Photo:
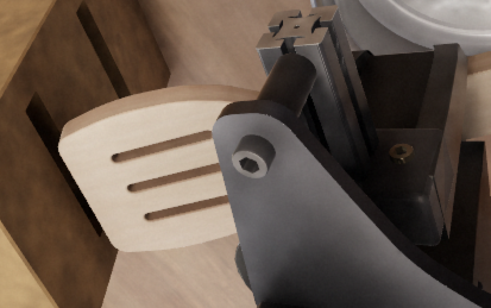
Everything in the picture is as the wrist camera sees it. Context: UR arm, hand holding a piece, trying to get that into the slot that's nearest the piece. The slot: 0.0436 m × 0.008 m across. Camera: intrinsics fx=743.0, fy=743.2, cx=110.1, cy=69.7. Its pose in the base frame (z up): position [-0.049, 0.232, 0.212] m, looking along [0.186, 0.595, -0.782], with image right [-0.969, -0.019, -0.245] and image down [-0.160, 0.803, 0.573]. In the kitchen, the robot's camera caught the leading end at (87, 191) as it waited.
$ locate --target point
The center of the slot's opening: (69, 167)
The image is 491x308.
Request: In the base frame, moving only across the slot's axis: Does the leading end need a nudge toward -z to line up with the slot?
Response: yes
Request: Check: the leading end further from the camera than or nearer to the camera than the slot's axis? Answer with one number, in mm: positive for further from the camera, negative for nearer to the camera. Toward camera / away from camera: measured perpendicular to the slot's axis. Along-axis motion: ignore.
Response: -1.9
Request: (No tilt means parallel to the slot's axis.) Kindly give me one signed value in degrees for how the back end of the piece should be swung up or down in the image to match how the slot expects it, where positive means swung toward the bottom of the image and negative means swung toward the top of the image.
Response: +5°
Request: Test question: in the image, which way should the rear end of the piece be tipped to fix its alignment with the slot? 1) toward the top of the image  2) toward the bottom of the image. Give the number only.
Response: 2
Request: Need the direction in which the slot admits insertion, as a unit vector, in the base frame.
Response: [0.91, 0.42, 0.00]
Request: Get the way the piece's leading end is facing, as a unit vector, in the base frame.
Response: [0.90, 0.42, 0.14]
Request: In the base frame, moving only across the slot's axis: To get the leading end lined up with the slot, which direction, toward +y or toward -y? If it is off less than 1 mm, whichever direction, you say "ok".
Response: -y
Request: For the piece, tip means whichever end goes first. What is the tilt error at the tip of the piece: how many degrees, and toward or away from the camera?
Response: 6° toward the camera
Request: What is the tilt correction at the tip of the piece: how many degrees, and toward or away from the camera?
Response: 6° away from the camera
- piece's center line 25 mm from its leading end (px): (183, 167)
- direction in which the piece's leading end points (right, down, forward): [-0.91, 0.27, 0.31]
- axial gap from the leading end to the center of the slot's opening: 5.2 mm
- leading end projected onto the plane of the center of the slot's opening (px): (69, 193)
